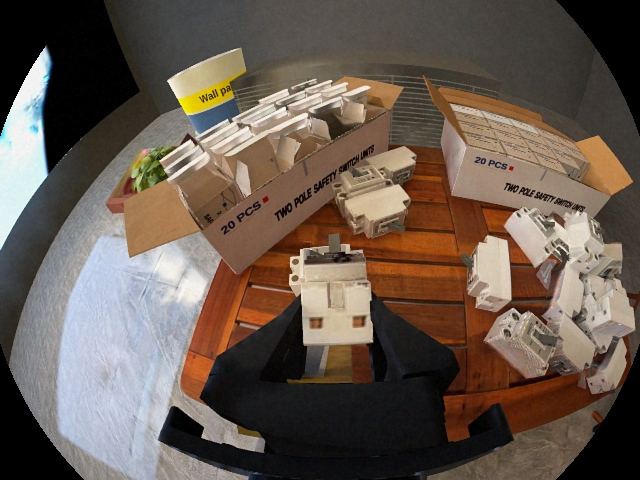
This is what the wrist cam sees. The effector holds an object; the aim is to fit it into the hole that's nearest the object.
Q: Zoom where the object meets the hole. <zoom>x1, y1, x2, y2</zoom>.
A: <zoom>150, 170, 460, 480</zoom>
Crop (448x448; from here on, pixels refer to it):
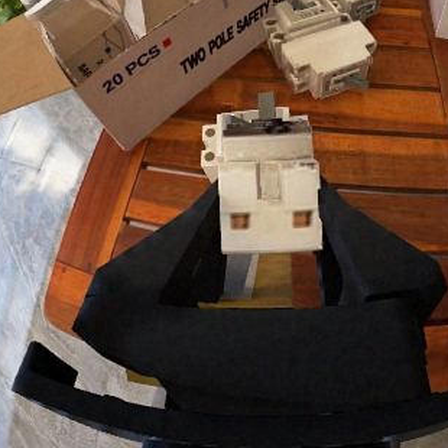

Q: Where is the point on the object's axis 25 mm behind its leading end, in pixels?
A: (270, 173)

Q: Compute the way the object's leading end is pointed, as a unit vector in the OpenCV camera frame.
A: [0.06, 0.99, -0.11]

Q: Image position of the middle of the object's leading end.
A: (273, 225)

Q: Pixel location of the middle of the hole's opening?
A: (216, 263)

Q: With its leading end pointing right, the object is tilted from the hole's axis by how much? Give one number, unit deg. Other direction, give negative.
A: 1

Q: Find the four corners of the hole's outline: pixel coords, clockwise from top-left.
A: (152, 286), (200, 245), (258, 245), (242, 291)

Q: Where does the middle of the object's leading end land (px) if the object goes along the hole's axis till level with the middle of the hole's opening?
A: (274, 266)

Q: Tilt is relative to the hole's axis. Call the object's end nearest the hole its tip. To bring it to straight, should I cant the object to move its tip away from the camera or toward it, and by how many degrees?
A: Tip toward the camera, 5°

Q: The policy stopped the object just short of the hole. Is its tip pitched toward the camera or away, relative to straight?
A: Its tip is pitched away from the camera.

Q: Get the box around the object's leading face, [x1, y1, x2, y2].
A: [223, 207, 319, 254]

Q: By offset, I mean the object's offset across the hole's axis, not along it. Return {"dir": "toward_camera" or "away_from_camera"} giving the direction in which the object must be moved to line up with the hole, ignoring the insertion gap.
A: {"dir": "away_from_camera"}

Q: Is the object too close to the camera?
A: Yes.
